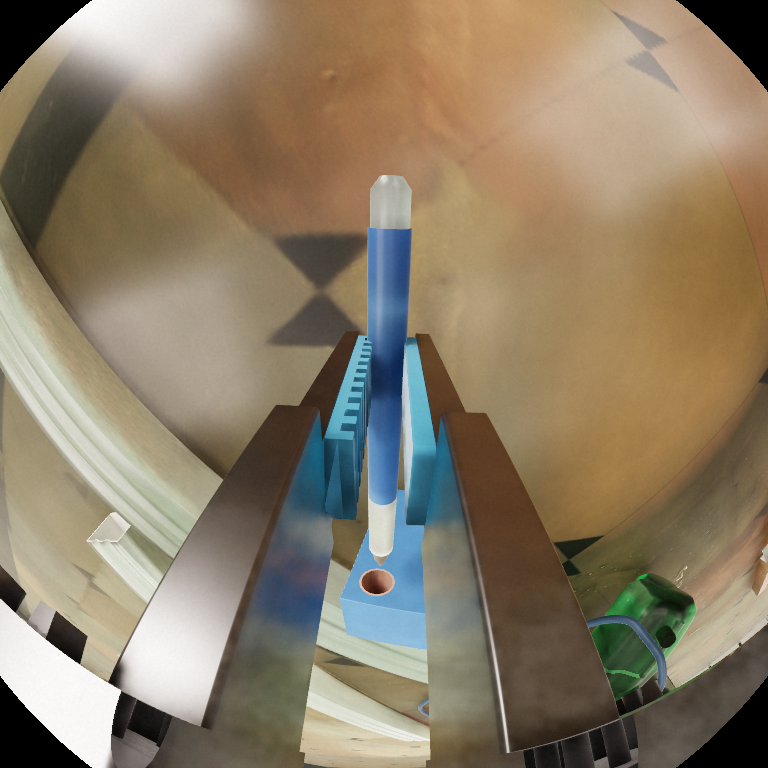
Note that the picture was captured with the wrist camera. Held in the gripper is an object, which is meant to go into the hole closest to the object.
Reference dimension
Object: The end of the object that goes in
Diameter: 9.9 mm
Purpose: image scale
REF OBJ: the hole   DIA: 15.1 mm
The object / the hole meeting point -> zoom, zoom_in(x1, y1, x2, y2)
zoom_in(310, 490, 430, 610)
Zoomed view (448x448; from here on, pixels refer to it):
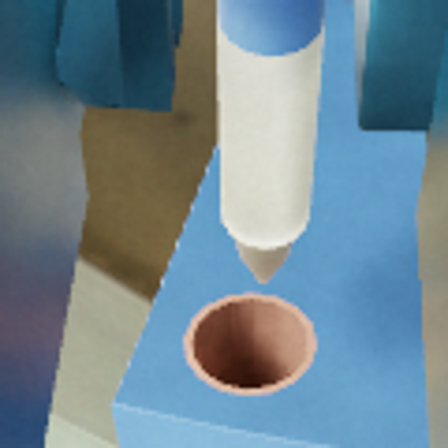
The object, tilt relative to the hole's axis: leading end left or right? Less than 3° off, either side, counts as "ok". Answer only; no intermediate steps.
ok
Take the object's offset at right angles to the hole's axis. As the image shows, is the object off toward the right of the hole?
Yes
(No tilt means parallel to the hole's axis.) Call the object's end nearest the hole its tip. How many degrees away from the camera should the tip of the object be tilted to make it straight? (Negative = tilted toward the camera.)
-9.3°
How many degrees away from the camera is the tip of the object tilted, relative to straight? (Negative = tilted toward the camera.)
9.3°
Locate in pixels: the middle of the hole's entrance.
(250, 342)
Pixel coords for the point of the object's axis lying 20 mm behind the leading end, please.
(265, 197)
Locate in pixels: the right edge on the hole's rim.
(308, 341)
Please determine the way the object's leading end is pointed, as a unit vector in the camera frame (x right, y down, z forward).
[-0.02, 0.87, 0.50]
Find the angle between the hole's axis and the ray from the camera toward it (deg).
35.1
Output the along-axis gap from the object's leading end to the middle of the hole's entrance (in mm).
13.8
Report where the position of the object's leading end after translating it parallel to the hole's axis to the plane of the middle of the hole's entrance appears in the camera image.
(264, 342)
